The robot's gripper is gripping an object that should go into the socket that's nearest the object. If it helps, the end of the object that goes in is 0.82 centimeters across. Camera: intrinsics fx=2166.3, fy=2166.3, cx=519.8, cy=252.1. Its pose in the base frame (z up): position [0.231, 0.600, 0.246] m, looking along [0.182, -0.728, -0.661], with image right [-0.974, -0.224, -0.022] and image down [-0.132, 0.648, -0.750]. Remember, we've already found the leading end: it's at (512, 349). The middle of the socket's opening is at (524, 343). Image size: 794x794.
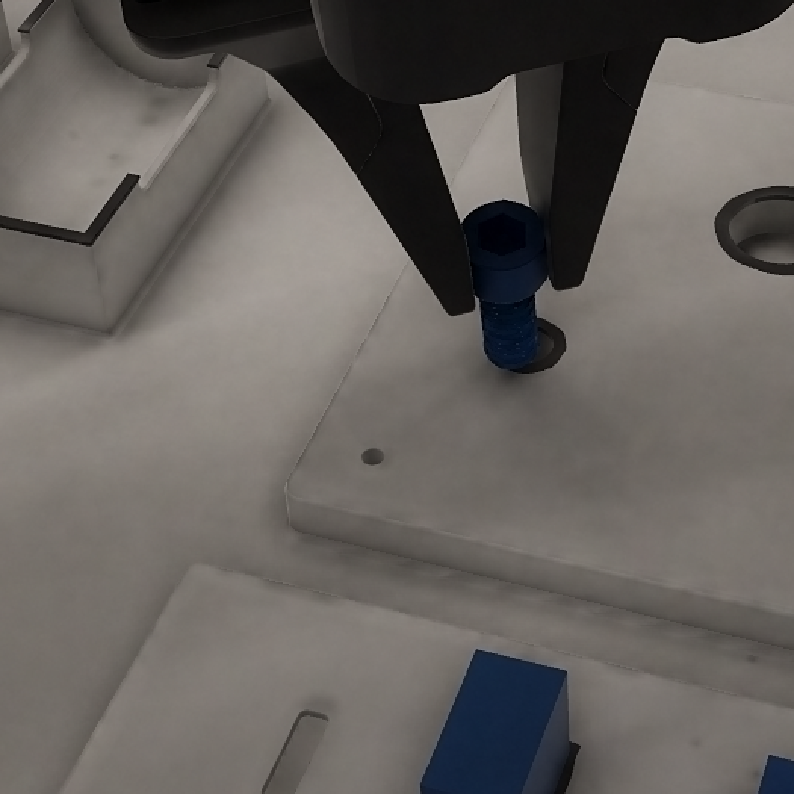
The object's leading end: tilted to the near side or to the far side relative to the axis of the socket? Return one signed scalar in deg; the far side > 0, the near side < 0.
11.8
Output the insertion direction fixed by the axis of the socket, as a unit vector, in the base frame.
[0.00, 0.00, -1.00]
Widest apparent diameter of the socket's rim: 57 px
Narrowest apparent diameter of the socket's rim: 39 px
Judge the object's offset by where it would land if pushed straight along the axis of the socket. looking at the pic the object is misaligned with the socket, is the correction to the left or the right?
to the right
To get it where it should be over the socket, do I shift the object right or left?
right
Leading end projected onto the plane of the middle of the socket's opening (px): (512, 366)
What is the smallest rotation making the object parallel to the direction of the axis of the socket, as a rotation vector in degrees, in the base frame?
[12, 1, 0]
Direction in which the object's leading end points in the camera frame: [0.05, 0.60, 0.80]
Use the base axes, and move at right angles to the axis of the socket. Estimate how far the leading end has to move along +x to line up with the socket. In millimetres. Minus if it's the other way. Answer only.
-1
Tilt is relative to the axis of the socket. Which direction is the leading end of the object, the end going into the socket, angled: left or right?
right
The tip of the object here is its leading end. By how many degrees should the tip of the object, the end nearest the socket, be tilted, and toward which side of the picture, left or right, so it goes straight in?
1.6° to the left
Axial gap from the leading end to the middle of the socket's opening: 4 mm
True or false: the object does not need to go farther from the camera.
False
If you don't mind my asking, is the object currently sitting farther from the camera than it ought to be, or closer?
closer
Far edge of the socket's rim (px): (524, 324)
